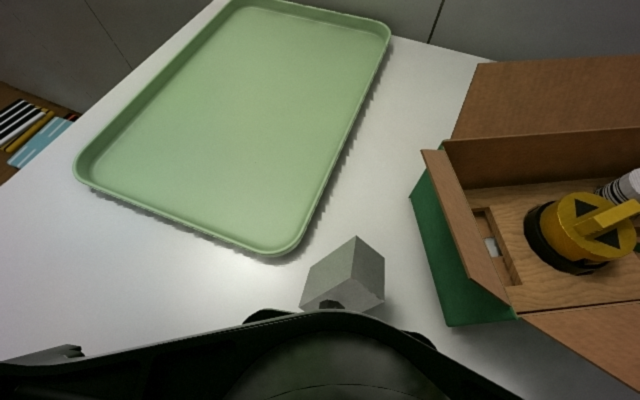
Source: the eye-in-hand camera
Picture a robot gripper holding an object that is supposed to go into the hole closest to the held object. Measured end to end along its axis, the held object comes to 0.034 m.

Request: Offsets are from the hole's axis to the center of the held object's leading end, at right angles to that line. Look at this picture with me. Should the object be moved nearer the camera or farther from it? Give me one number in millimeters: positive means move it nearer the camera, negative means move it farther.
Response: -3.3 mm
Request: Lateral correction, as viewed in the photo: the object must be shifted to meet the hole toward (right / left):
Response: Left
